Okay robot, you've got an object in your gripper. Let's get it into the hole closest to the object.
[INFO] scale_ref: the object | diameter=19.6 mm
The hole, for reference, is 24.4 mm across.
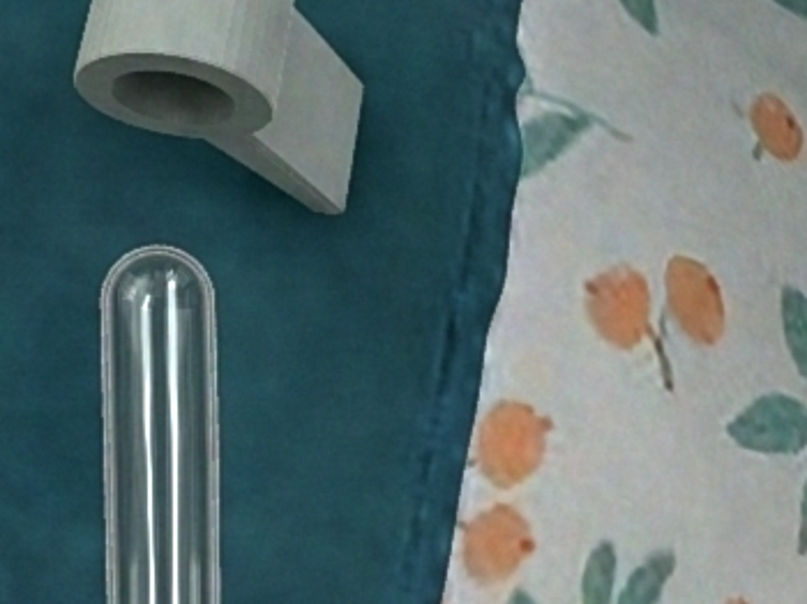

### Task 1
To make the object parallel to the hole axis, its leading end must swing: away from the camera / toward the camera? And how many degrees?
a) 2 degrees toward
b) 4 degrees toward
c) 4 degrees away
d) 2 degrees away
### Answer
a
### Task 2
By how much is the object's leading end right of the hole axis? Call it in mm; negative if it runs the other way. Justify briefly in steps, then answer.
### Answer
Leading end at (156, 247), hole at (173, 99)
Gap along the axis ≈ 32.8 mm
Pushed straight in, it lands at (188, 85)
Its miss has a component of 12.6 px right
Scale that way ≈ 5.41 px/mm
Offset = 12.6 / 5.41 = 2.3 mm
Answer: 2.3
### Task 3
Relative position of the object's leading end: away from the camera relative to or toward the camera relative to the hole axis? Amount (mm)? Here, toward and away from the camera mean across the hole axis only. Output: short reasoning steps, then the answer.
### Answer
Leading end at (156, 247), hole at (173, 99)
Gap along the axis ≈ 32.8 mm
Pushed straight in, it lands at (188, 85)
Its miss has a component of 16.5 px toward the camera
Scale that way ≈ 2.14 px/mm
Offset = 16.5 / 2.14 = 7.7 mm
Answer: 7.7 mm toward
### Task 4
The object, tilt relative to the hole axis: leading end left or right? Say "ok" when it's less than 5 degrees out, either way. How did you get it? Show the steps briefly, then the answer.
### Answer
Leading end at (156, 247)
50 mm back along its center line: (162, 530)
If it were straight, that would be at (102, 524)
The difference has a component of 59.5 px right
At about 5.73 px/mm, that's 59.5 / 5.73 = 10.4 mm
Its back end leans asin(10.4 / 50) = 12° that way, so its leading end points left
Answer: Left
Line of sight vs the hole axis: 66 degrees
